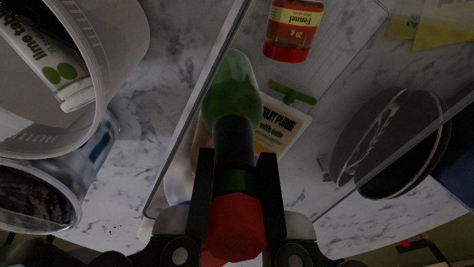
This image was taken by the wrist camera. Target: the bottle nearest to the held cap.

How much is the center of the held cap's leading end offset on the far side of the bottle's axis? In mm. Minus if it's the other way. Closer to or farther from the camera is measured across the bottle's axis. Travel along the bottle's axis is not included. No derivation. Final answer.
0

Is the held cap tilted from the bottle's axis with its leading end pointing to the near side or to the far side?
far side

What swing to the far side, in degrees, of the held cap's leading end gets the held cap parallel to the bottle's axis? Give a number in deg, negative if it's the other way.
-6

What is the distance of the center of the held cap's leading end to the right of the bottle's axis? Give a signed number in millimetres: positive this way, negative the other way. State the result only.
-1
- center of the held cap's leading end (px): (235, 213)
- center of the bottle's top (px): (236, 204)
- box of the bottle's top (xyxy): [213, 189, 258, 217]
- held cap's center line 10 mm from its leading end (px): (235, 234)
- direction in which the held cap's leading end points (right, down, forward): [-0.03, -0.48, 0.87]
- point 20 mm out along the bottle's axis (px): (238, 251)
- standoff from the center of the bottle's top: 4 mm
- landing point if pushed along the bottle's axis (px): (234, 204)
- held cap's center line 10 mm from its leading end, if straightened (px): (235, 235)
